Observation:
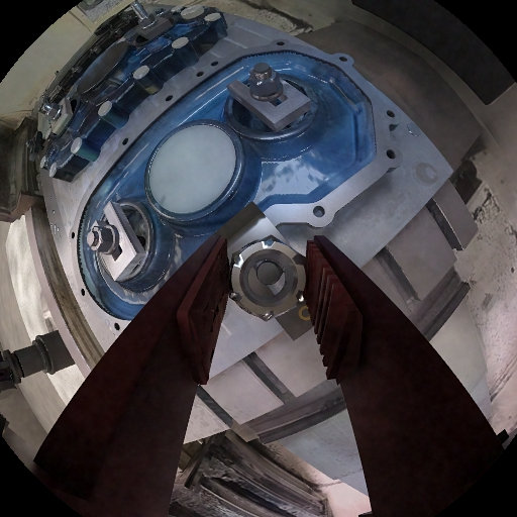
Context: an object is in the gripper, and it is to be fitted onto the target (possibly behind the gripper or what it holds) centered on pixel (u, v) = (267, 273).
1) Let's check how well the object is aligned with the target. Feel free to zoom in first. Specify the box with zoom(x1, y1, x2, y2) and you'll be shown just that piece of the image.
zoom(210, 210, 330, 330)
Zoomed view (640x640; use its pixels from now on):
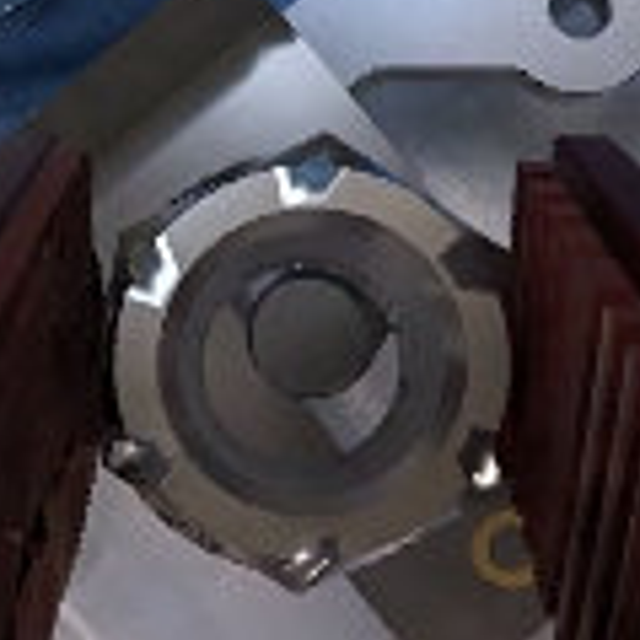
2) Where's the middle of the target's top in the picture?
(307, 336)
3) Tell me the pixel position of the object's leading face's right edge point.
(504, 367)
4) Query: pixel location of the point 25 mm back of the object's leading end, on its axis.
(313, 362)
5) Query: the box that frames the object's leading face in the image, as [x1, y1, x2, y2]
[96, 161, 504, 568]
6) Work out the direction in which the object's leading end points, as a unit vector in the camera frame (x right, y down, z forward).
[0.01, 0.10, 1.00]
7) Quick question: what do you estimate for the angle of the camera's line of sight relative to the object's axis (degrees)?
1.5°
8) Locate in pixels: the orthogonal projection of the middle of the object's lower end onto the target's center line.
(252, 373)
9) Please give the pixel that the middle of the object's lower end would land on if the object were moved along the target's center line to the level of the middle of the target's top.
(342, 330)
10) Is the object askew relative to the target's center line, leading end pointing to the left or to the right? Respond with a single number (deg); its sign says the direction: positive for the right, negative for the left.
-8.6
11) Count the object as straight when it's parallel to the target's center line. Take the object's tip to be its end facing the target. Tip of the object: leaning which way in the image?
Left
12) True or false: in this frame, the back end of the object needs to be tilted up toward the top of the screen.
False
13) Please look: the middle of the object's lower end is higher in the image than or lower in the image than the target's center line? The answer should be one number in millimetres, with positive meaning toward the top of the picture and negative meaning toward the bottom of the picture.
0.7
